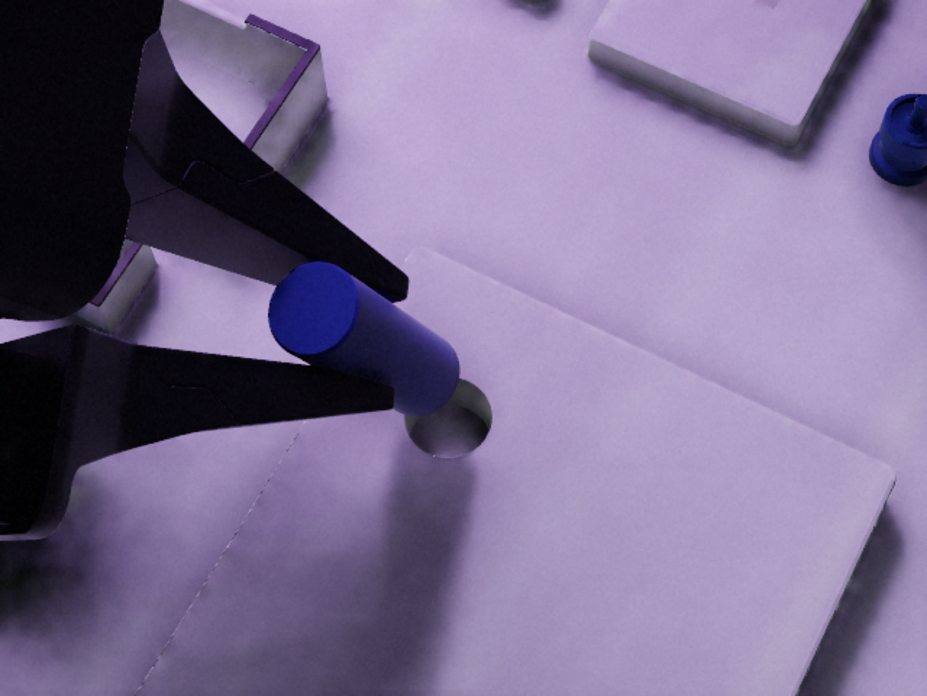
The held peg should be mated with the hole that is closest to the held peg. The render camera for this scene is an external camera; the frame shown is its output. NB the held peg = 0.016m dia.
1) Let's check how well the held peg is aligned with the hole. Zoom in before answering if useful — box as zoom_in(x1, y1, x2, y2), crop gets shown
zoom_in(220, 100, 580, 460)
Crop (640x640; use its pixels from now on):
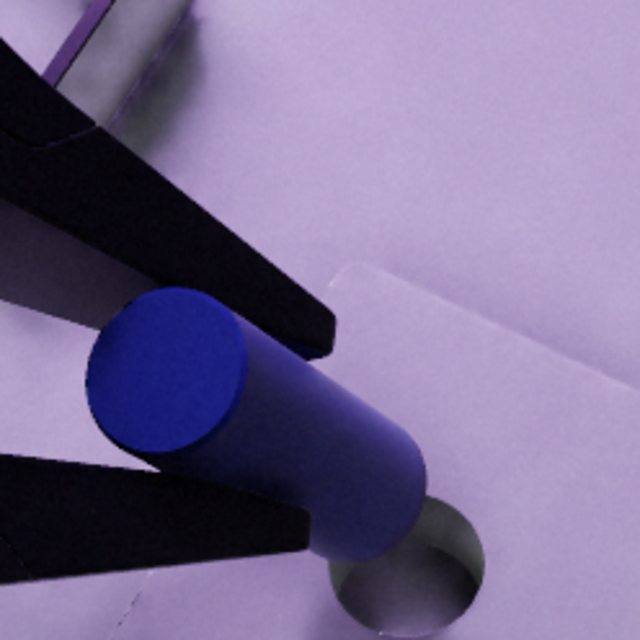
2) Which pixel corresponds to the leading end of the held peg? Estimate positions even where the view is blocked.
(356, 489)
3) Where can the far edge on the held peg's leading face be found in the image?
(347, 416)
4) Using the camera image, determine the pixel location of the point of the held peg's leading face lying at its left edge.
(285, 500)
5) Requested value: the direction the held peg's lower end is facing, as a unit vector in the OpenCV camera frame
[0.33, 0.23, 0.91]
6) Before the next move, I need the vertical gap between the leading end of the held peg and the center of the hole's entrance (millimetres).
16 mm
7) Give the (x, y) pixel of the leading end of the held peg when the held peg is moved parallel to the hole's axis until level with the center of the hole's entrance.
(362, 549)
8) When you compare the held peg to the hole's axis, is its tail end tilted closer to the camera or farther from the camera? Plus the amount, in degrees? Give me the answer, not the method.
Closer, 10 deg
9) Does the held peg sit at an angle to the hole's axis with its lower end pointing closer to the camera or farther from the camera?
Farther
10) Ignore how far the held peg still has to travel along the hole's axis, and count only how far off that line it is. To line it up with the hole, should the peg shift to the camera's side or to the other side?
the camera's side
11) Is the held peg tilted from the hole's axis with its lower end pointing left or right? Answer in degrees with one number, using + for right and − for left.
+19
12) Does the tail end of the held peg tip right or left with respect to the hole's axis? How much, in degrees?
Left, 19 deg
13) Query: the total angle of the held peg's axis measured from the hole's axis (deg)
22 deg
